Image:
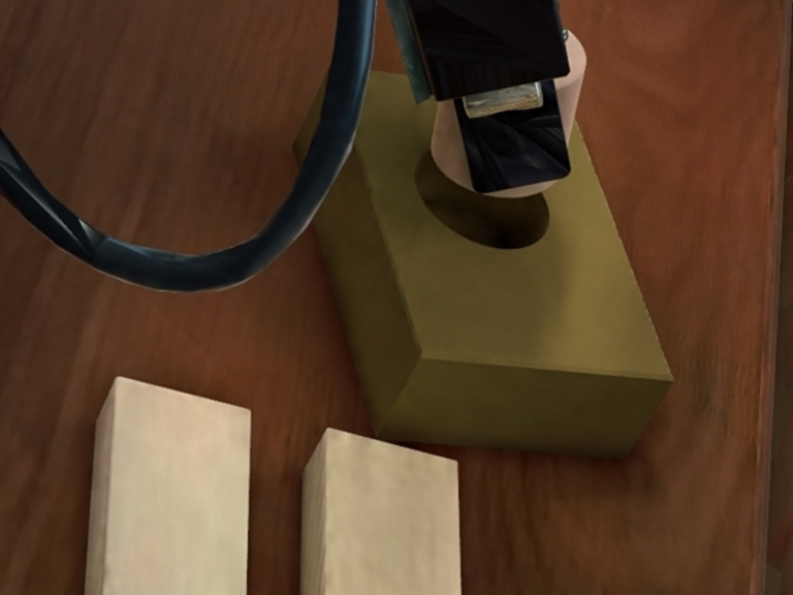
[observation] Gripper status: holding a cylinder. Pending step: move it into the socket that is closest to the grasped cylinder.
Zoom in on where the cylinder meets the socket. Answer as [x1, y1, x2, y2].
[320, 80, 600, 360]
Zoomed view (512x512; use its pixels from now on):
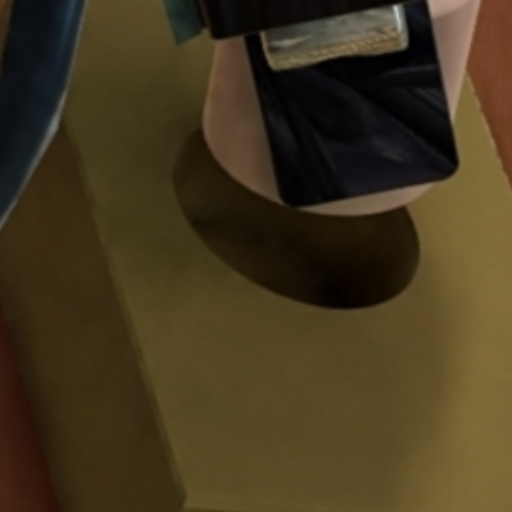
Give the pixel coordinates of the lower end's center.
(323, 140)
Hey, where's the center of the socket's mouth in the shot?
(296, 211)
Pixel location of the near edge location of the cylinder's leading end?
(287, 209)
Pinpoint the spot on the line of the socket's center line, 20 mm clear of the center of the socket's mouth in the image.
(360, 91)
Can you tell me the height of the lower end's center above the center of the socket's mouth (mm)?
10.4
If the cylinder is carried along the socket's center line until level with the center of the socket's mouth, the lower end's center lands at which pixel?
(290, 201)
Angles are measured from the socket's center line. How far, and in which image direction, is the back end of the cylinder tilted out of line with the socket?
13° to the left
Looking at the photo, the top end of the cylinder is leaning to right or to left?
left
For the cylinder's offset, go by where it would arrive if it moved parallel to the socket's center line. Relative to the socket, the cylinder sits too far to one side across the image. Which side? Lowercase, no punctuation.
left
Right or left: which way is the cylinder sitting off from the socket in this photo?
left
